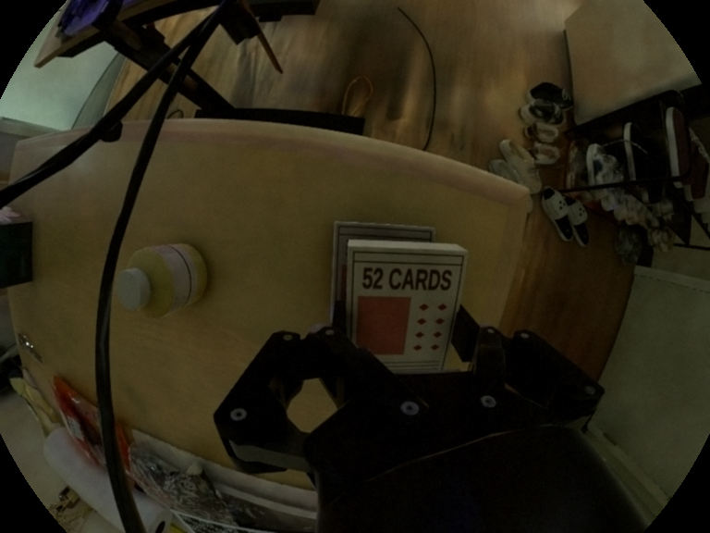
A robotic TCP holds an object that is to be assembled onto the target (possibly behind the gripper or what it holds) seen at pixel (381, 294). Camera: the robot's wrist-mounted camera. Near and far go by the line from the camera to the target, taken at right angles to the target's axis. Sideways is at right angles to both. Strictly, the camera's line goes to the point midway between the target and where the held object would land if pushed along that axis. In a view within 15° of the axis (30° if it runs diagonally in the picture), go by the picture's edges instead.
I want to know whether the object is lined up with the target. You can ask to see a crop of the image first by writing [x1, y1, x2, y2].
[220, 170, 510, 460]
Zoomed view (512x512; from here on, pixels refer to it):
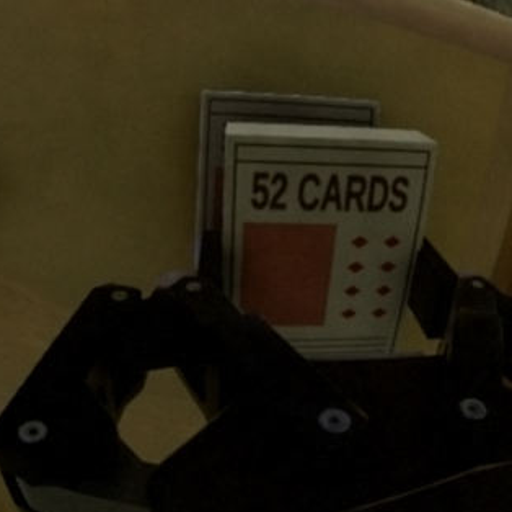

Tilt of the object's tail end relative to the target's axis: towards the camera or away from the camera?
away

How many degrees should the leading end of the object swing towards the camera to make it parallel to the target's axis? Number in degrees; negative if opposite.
-8.5

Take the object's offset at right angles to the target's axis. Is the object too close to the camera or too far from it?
Too far

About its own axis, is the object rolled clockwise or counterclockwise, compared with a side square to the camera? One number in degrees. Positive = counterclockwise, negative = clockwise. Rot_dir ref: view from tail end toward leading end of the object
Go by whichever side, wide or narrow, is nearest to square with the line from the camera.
-22.5

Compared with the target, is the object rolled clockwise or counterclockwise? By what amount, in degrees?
counterclockwise, 0.9°

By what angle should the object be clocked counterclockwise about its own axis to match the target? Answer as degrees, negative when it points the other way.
-0.9

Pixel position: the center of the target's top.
(284, 218)

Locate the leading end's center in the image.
(314, 250)

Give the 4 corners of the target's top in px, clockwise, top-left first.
(200, 89), (381, 100), (357, 331), (192, 325)

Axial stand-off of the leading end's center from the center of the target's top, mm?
Unclear when looking along the axis: about 0 to 12 mm. A side view would help.

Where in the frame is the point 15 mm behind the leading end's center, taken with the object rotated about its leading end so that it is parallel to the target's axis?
(321, 264)

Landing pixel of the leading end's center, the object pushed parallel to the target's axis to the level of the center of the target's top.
(311, 243)
